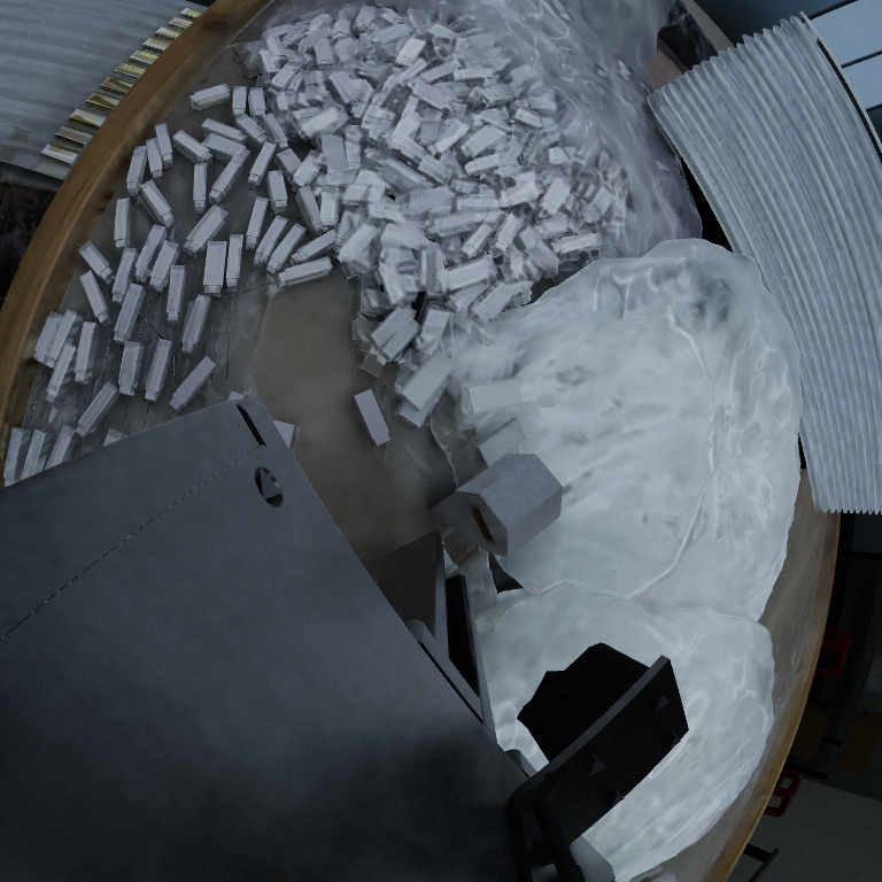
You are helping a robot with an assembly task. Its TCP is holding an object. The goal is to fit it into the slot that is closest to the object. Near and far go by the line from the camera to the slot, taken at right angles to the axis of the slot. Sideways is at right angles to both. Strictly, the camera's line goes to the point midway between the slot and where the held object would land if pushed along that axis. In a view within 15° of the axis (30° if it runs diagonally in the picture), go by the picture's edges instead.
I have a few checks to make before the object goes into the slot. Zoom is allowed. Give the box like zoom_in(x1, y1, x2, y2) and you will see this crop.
zoom_in(400, 480, 520, 600)
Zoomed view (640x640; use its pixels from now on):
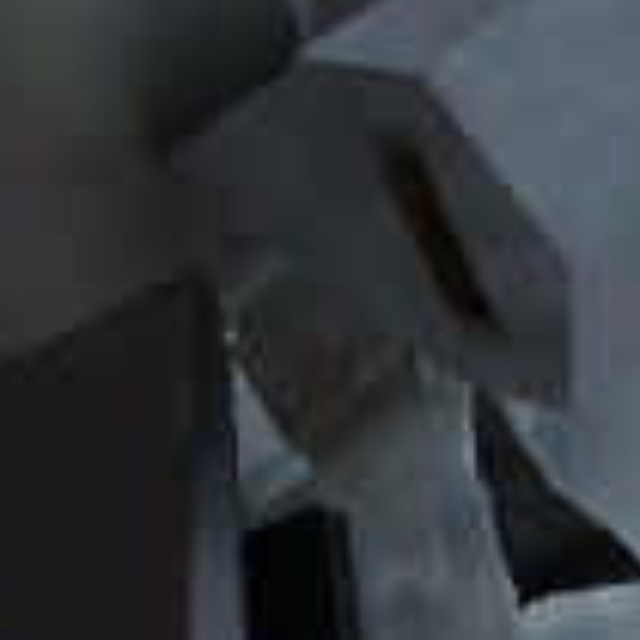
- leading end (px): x=256, y=392
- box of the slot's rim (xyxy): [382, 148, 495, 326]
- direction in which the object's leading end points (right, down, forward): [0.78, -0.51, 0.37]
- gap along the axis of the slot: 18.8 mm
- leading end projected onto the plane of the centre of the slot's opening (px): x=439, y=260
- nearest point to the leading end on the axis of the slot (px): x=249, y=367

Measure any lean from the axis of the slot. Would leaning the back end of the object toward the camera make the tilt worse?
No

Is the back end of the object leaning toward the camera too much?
No

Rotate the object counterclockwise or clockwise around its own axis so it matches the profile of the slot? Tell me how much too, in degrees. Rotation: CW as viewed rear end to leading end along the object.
clockwise, 0.5 deg

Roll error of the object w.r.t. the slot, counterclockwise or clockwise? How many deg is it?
counterclockwise, 0.5 deg

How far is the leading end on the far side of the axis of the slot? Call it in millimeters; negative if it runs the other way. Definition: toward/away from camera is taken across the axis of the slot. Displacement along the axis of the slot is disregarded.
2.0
